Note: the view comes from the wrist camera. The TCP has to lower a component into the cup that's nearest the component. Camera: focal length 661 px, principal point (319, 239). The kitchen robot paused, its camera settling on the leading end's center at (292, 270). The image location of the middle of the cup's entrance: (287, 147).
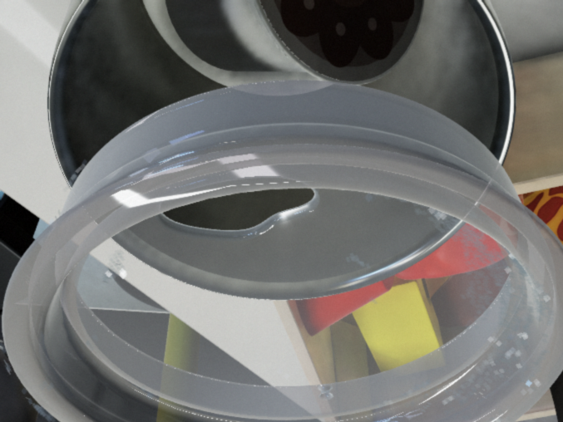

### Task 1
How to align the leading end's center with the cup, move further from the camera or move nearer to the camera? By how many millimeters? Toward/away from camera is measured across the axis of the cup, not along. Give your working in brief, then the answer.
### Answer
Leading end at (292, 270), cup at (287, 147)
Gap along the axis ≈ 20.5 mm
Pushed straight in, it lands at (288, 189)
Its miss has a component of 41.5 px further from the camera
Scale that way ≈ 4.57 px/mm
Offset = 41.5 / 4.57 = 9.1 mm
Final answer: nearer, 9.1 mm

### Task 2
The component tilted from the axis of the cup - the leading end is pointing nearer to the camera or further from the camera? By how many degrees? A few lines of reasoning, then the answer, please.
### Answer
If it were straight, the component would be seen about 46° from end-on
It's seen about 50° from end-on
Its rear end leans 50 - 46 = 4° further from the camera, so its leading end points nearer to the camera
Final answer: nearer, 4 degrees

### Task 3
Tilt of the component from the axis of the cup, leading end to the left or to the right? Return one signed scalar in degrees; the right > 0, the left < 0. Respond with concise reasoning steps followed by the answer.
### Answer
Leading end at (292, 270)
20 mm back along its center line: (296, 381)
If it were straight, that would be at (298, 375)
The difference has a component of 3.1 px to the left
At about 7.32 px/mm, that's 3.1 / 7.32 = 0.4 mm
Its rear end leans asin(0.4 / 20) = 1° that way, so its leading end points to the right
Final answer: 1

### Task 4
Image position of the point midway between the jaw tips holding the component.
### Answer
(295, 286)

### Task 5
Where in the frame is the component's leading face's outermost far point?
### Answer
(300, 387)

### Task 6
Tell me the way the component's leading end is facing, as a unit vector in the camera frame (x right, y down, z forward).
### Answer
[-0.05, -0.73, 0.68]
